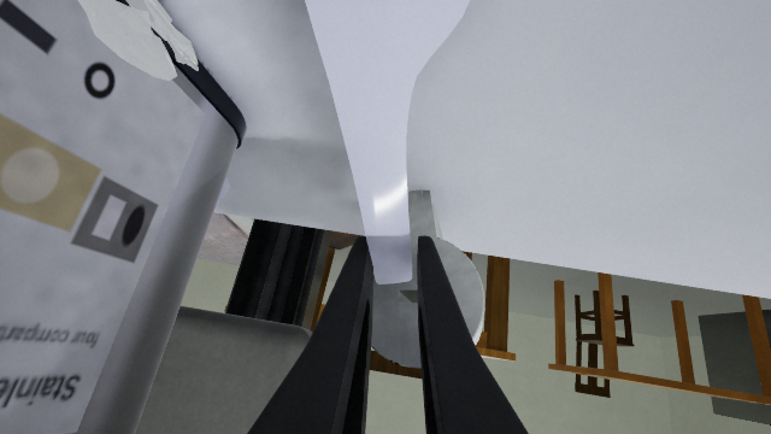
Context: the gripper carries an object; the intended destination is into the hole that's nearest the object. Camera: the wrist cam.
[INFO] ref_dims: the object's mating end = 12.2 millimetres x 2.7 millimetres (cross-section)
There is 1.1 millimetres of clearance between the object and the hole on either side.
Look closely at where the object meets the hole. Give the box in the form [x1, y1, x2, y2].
[310, 180, 490, 360]
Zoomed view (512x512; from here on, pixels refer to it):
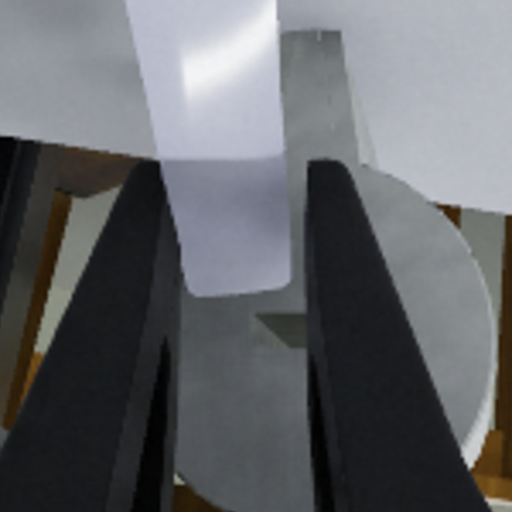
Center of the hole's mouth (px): (302, 330)
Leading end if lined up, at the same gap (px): (277, 304)
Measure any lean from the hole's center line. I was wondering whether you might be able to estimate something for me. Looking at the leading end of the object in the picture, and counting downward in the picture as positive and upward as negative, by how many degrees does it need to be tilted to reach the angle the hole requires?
-4°
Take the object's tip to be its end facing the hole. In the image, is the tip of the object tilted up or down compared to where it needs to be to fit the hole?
down
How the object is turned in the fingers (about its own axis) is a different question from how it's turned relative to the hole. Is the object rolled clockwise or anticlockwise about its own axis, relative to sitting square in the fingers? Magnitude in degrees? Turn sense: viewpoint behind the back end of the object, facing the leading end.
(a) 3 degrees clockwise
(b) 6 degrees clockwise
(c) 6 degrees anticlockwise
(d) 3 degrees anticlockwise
c
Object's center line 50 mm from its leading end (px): (229, 92)
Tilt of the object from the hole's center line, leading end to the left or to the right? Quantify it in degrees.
Left, 12 degrees
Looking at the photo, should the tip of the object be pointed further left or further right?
It should be pointed further right.
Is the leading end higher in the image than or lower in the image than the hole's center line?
Higher
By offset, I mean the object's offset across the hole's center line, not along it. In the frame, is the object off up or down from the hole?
up
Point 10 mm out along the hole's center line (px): (289, 316)
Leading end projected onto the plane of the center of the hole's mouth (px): (267, 315)
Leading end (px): (238, 287)
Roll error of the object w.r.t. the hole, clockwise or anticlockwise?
Anticlockwise
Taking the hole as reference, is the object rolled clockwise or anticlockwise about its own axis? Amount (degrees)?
Anticlockwise, 9 degrees
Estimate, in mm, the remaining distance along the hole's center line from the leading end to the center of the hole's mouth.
Unclear from nearly end-on: roughly 15 to 30 mm. A side view would help.
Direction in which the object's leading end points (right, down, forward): [0.04, 0.46, 0.89]
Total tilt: 13 degrees
